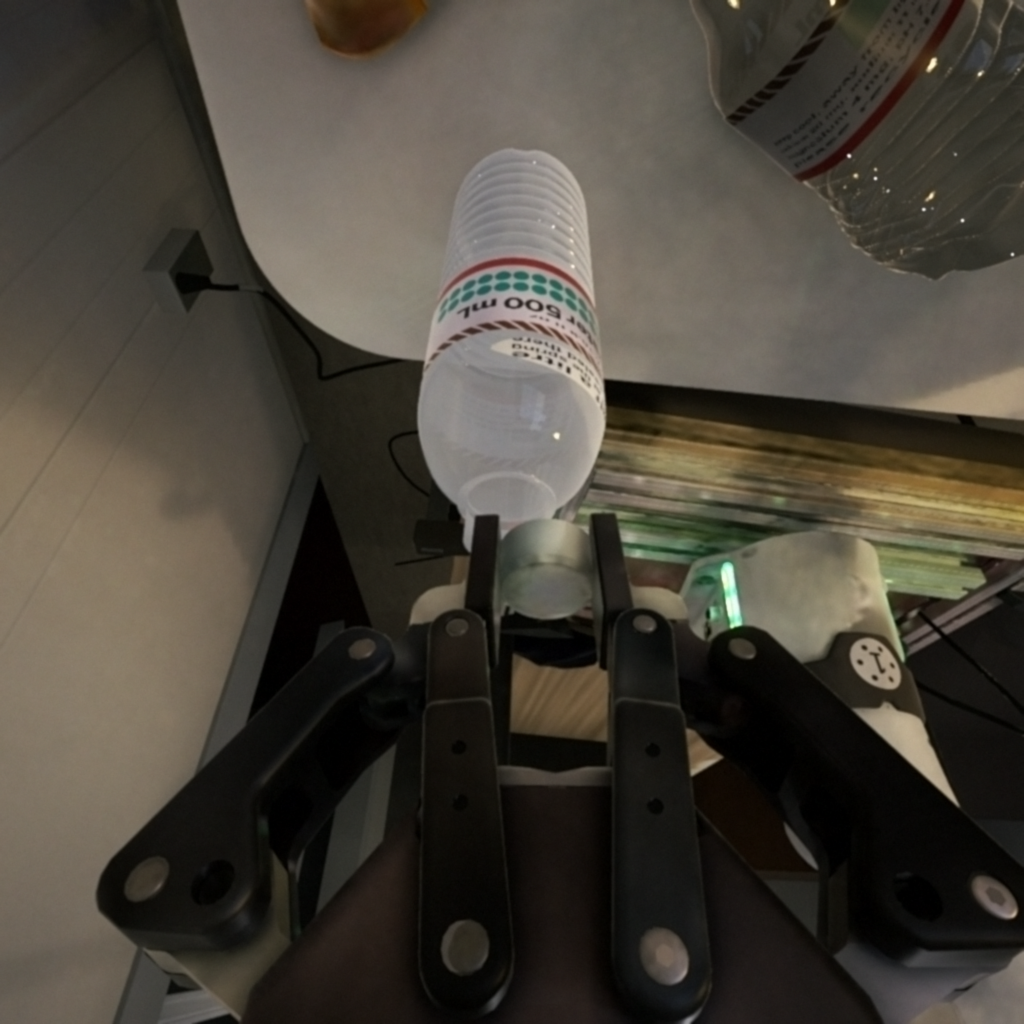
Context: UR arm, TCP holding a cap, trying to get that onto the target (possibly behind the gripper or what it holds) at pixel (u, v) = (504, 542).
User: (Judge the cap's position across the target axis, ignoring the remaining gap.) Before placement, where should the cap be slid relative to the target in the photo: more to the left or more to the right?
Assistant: It should be slid more to the left.

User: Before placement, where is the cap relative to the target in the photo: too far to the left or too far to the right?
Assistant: It's too far to the right.

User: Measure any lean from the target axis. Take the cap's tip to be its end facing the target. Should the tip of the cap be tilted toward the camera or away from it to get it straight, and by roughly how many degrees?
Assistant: Toward the camera, 9°
